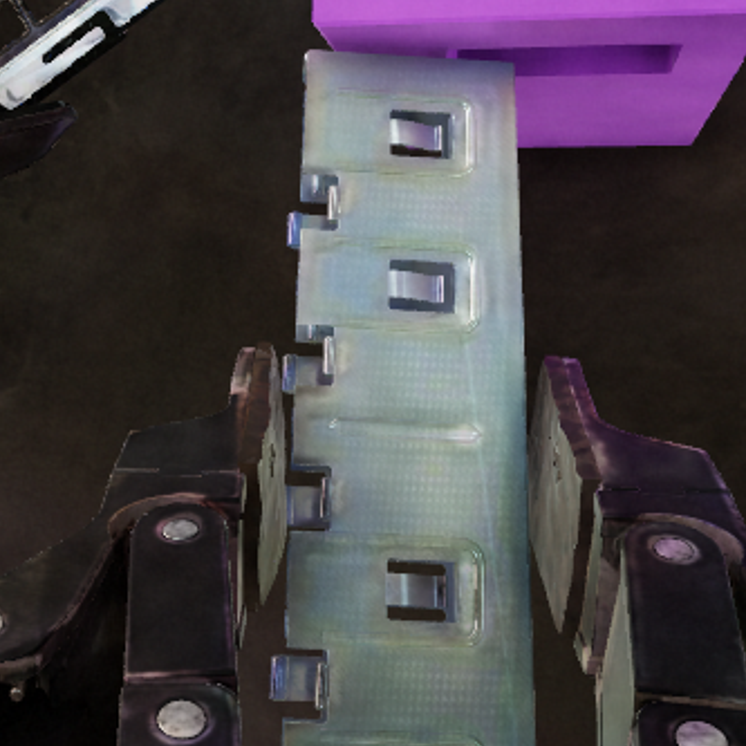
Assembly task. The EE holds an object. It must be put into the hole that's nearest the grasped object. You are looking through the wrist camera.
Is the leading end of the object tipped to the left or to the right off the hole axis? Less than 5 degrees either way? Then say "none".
none

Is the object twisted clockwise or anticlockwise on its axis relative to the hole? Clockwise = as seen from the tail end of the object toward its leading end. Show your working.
Across its leading end, its midline runs from (303, 62) to (505, 75)
Matched to the hole, that would run from (306, 73) to (507, 64)
So it's rolled about 14° clockwise
Answer: Clockwise

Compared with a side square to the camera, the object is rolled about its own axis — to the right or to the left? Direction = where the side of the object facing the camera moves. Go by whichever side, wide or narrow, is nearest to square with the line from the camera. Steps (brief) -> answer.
Across its leading end, its midline runs from (303, 62) to (505, 75)
Square to the camera, that would run from (304, 67) to (507, 70)
So it's rolled about 6° to the right
Answer: Right

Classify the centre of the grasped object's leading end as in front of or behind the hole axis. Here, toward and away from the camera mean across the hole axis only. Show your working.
Leading end at (405, 69), hole at (561, 61)
Gap along the axis ≈ 1.9 mm
Pushed straight in, it lands at (405, 57)
Its miss has a component of 5.8 px toward the viewer
Scale that way ≈ 1.59 px/mm
Offset = 5.8 / 1.59 = 3.6 mm
Answer: In front

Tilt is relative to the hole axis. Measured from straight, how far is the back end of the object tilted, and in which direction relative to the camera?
12°, toward the camera

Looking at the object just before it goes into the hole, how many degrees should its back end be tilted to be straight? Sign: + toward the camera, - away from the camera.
-12°

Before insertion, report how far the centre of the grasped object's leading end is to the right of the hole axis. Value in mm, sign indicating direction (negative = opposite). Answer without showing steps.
-24.2

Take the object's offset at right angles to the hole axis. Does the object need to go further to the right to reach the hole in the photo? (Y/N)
Y

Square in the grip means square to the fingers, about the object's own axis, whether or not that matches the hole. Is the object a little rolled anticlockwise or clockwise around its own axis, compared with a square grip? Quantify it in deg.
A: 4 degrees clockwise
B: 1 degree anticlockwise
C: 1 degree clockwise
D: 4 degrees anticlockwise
A
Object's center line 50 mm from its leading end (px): (397, 387)
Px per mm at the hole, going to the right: 6.5
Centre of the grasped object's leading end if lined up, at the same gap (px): (561, 73)
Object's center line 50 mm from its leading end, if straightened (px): (399, 392)
